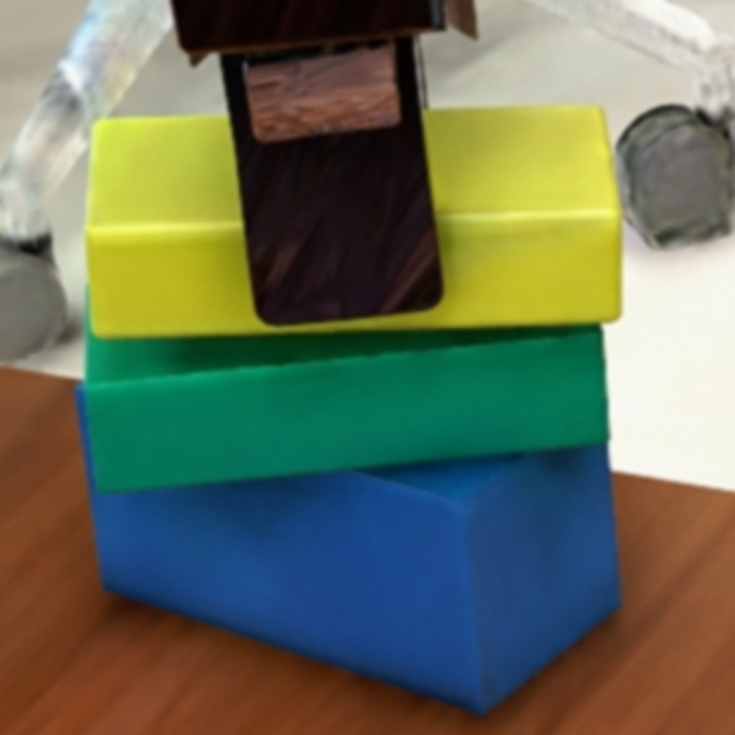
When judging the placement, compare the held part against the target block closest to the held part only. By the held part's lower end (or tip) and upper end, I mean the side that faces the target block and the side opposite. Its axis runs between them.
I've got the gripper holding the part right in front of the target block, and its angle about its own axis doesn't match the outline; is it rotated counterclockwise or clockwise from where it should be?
It's rotated 2° clockwise from where it should be.

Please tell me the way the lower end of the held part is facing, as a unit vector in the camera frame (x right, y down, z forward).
[0.05, 0.89, 0.45]

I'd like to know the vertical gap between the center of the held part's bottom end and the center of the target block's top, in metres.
0.0056 m

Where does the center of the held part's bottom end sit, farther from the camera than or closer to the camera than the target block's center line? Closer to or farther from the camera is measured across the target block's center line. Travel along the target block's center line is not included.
closer

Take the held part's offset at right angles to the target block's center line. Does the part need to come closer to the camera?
No.

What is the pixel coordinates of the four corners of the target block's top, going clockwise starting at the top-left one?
(83, 277), (581, 225), (605, 332), (82, 386)

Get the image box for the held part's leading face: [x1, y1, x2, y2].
[90, 213, 623, 344]

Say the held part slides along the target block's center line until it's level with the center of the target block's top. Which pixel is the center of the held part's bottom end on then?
(358, 320)

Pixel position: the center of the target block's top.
(337, 304)

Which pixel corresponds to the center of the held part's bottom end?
(353, 277)

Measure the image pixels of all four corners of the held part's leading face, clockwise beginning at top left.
(99, 228), (604, 213), (623, 328), (90, 344)

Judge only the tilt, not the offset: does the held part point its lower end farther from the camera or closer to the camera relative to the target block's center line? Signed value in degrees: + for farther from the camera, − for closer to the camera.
1

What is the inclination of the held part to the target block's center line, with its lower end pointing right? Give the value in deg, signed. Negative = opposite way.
-4

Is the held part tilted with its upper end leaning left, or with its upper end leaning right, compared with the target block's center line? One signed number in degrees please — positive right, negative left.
4
